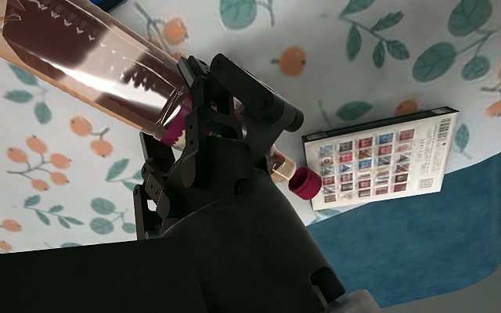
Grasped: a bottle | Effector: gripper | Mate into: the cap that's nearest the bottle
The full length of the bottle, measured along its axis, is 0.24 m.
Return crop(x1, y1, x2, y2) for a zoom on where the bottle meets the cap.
crop(240, 130, 340, 230)
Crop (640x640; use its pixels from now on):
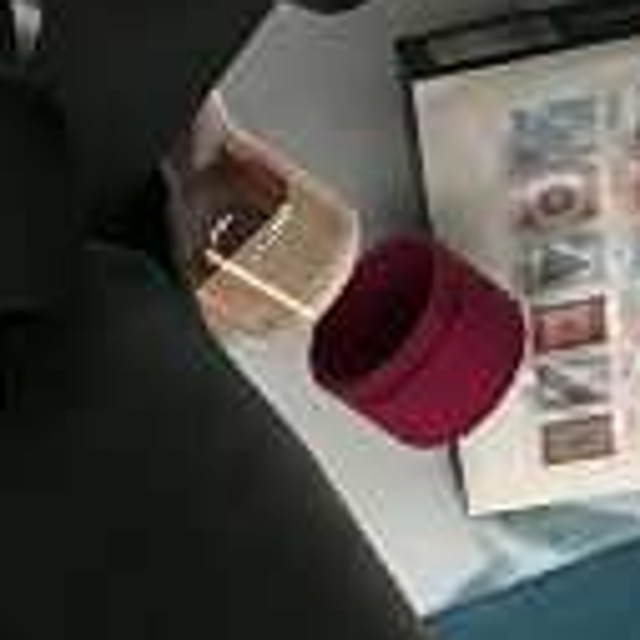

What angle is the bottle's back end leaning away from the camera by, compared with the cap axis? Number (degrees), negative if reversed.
-8.3

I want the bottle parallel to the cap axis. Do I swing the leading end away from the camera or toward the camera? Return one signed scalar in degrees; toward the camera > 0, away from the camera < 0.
8.3

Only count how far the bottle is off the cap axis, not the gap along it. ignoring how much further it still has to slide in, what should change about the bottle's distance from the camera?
make it closer

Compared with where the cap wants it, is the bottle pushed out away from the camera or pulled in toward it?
Pushed out

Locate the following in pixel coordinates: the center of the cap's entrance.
x=374, y=310

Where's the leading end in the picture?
x=303, y=265

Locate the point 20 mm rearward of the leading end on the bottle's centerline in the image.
x=212, y=212

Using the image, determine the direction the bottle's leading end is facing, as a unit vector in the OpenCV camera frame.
[0.79, 0.45, 0.41]

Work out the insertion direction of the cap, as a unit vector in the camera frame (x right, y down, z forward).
[0.80, 0.54, 0.28]

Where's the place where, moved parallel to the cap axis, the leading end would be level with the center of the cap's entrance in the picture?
x=351, y=298

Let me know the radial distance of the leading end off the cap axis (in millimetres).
8.7 mm
